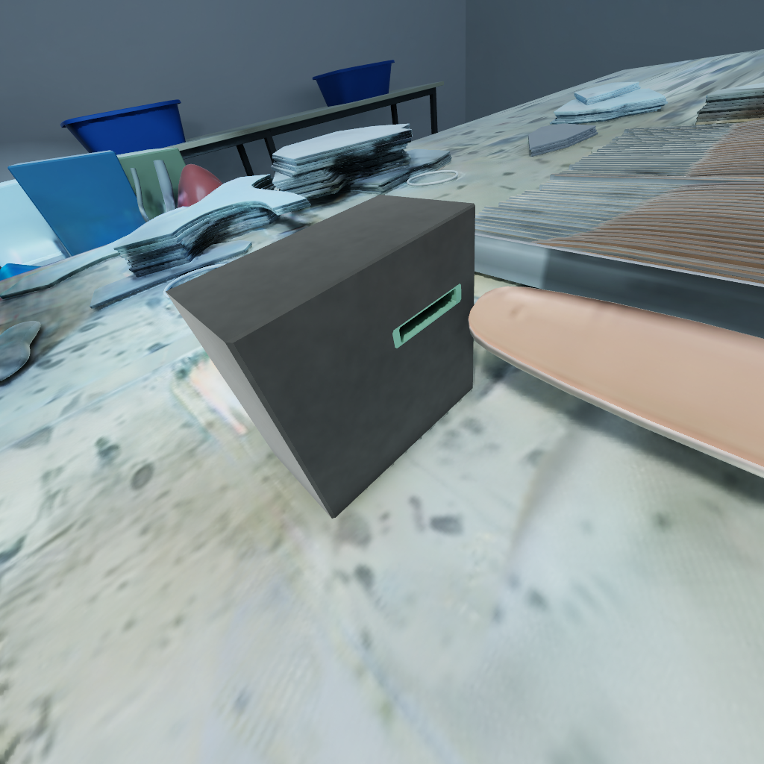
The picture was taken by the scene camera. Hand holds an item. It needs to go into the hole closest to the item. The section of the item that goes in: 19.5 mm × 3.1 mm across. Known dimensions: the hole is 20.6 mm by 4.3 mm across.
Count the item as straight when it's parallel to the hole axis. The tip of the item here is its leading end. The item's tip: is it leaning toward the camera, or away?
toward

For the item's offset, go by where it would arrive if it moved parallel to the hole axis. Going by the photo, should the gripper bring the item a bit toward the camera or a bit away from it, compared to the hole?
A bit toward the camera, 5 mm.

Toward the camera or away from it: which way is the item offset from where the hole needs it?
Away

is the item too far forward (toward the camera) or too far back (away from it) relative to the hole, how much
too far back, 5 mm

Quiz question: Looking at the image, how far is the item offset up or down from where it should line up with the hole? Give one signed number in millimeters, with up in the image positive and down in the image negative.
+5 mm

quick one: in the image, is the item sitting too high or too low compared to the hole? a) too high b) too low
a

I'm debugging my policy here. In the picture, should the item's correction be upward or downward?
Downward

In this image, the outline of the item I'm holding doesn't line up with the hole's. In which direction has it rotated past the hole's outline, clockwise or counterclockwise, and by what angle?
Counterclockwise, 22°.

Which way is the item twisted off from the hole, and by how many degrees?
Counterclockwise, 22°

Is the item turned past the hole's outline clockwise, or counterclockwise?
counterclockwise
